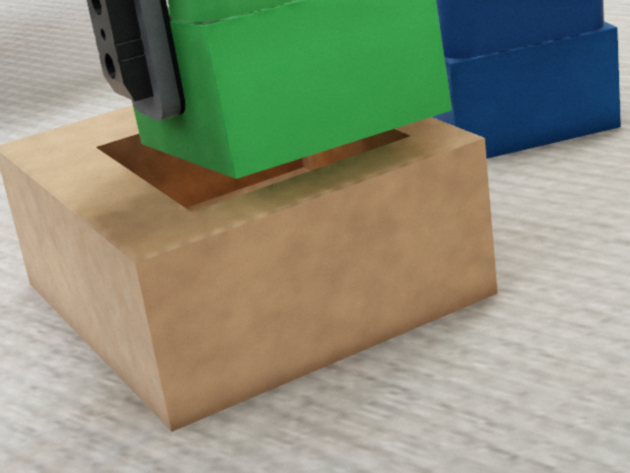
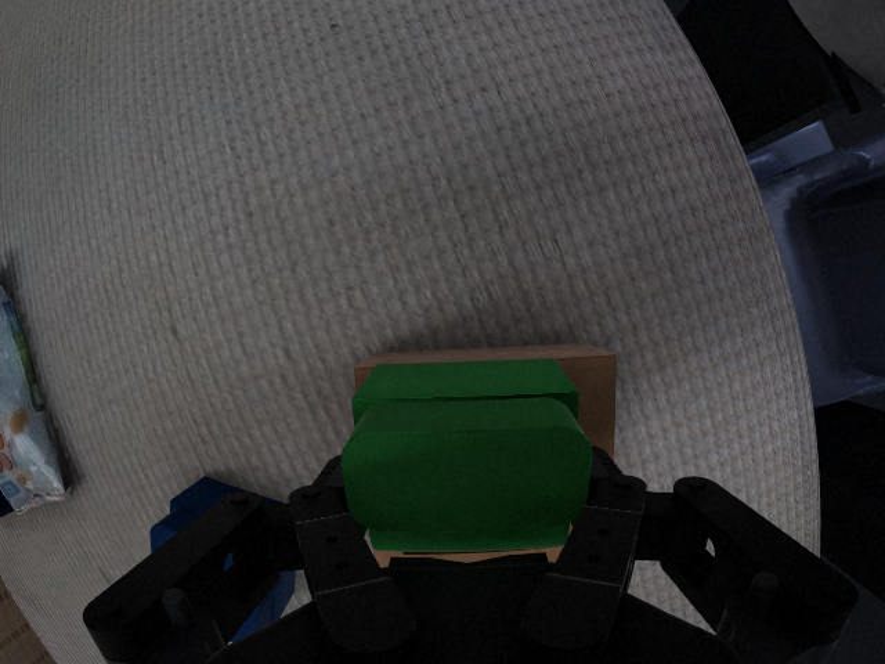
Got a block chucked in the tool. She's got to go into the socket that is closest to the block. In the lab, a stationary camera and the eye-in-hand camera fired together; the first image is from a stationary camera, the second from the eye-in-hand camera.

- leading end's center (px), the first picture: (290, 127)
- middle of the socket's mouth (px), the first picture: (247, 141)
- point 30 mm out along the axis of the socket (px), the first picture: (230, 38)
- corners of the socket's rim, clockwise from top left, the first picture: (95, 147), (291, 85), (411, 135), (191, 212)
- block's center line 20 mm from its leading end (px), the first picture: (276, 54)
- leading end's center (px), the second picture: (467, 443)
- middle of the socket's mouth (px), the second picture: (479, 483)
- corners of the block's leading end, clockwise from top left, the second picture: (376, 364), (553, 358), (547, 509), (391, 513)
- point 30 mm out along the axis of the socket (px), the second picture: (483, 518)
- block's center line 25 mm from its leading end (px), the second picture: (467, 476)
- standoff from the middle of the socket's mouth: 8 mm
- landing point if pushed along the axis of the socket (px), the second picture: (467, 437)
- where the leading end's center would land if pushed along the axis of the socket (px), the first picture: (294, 154)

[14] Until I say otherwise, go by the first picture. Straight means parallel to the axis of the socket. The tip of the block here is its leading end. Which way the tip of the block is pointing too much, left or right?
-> It points too much to the right.

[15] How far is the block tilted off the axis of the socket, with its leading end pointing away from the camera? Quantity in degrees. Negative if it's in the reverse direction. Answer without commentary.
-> -7

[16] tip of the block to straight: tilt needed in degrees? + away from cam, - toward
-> +7°

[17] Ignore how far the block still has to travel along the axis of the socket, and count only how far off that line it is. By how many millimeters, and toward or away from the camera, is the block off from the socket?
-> 16 mm toward the camera.

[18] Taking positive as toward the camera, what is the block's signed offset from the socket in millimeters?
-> +16 mm

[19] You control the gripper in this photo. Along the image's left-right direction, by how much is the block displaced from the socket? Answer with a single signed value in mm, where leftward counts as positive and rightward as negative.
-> -12 mm

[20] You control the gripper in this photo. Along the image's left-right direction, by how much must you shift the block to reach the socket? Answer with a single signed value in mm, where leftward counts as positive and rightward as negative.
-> +12 mm

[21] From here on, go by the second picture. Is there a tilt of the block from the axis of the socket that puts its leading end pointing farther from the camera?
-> no
